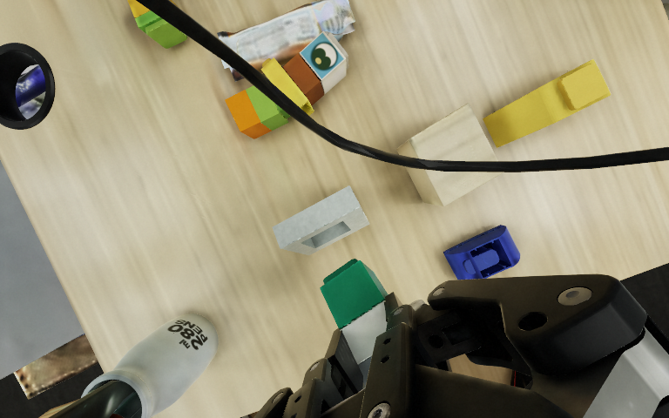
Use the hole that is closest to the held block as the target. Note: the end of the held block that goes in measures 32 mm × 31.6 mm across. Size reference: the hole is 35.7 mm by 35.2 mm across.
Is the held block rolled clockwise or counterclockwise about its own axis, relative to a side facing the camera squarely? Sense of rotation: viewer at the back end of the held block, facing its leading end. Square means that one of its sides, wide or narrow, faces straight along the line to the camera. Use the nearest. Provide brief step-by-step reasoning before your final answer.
Across its leading end, its midline runs from (329, 283) to (360, 262)
Square to the camera, that would run from (327, 282) to (361, 263)
So it's rolled about 13° counterclockwise
Answer: Counterclockwise
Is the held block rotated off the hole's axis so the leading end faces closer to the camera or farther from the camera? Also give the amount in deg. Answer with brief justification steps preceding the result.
If it were straight, the held block would be seen about 84° from end-on
It's seen about 69° from end-on
Its back end leans 84 - 69 = 15° closer to the camera, so its leading end points farther from the camera
Answer: Farther, 15°
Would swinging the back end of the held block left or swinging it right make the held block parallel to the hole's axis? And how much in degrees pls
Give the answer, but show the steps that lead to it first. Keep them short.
Leading end at (344, 273)
30 mm back along its center line: (367, 313)
If it were straight, that would be at (364, 316)
The difference has a component of 3.5 px right
At about 1.57 px/mm, that's 3.5 / 1.57 = 2.2 mm
Its back end leans asin(2.2 / 30) = 4° that way, so its leading end points left
Answer: Left, 4°
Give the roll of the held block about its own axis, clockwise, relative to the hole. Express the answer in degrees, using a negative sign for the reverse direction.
-3
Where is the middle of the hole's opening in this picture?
(327, 235)
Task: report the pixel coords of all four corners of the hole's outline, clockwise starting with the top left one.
(299, 243), (342, 220), (351, 229), (315, 248)
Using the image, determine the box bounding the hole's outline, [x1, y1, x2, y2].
[299, 220, 351, 248]
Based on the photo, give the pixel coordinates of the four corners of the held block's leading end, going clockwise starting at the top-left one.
(320, 280), (354, 257), (366, 266), (336, 286)
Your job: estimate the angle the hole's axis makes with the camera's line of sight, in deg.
75°
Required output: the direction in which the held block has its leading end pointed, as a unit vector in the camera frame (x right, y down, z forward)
[-0.44, -0.69, 0.57]
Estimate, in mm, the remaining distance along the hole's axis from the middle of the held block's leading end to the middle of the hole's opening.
33.1 mm
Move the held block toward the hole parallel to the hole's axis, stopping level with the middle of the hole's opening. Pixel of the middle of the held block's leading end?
(325, 231)
